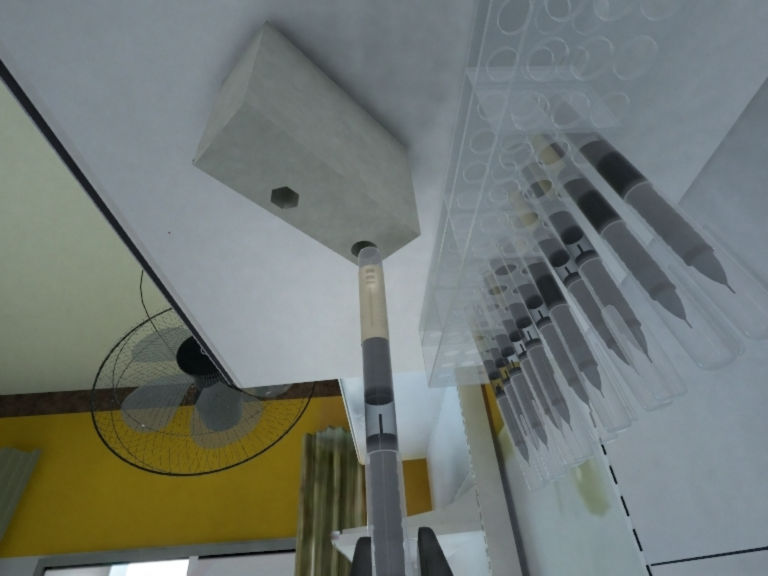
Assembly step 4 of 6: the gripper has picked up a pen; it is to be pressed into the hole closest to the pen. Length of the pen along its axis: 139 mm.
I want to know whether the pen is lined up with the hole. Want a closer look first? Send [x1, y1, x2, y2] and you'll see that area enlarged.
[270, 200, 410, 340]
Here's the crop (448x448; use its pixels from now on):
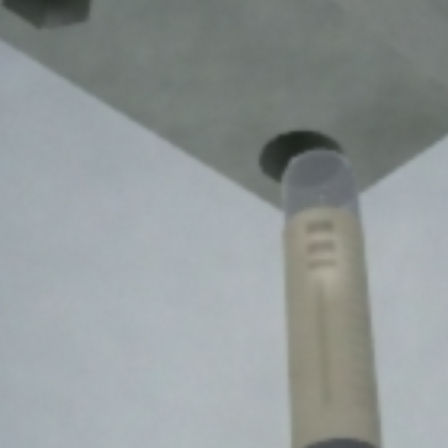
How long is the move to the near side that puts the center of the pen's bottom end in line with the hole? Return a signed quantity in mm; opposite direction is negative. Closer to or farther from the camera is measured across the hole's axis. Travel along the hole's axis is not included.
-8
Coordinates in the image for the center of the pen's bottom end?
(318, 167)
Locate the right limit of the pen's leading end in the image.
(353, 165)
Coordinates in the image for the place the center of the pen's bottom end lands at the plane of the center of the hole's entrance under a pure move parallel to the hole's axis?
(316, 117)
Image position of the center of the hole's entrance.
(301, 160)
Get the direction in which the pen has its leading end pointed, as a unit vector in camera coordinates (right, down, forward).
[-0.07, -0.79, 0.60]
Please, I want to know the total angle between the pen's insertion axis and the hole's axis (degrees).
1°
